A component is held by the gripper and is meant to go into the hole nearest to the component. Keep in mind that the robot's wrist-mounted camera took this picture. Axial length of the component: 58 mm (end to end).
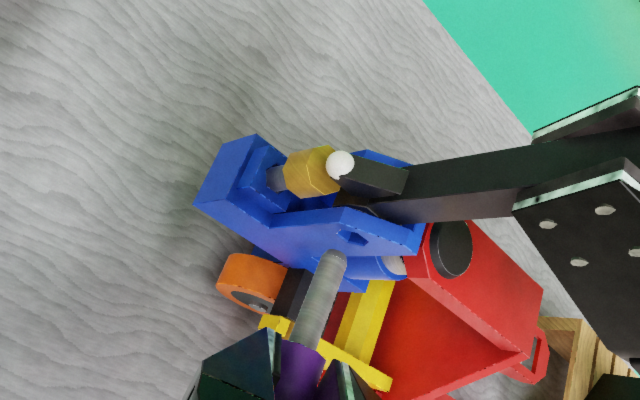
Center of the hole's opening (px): (352, 237)
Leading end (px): (336, 253)
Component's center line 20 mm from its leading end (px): (313, 315)
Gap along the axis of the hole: 6.6 mm
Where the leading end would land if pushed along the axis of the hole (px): (344, 234)
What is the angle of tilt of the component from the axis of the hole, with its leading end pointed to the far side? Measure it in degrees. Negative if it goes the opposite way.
5
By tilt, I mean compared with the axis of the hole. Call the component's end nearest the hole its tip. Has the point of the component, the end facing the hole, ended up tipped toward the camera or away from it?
Away from it
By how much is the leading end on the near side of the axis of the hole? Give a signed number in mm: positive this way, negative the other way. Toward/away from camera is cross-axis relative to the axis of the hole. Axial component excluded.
0.3
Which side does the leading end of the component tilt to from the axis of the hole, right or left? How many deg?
0 deg
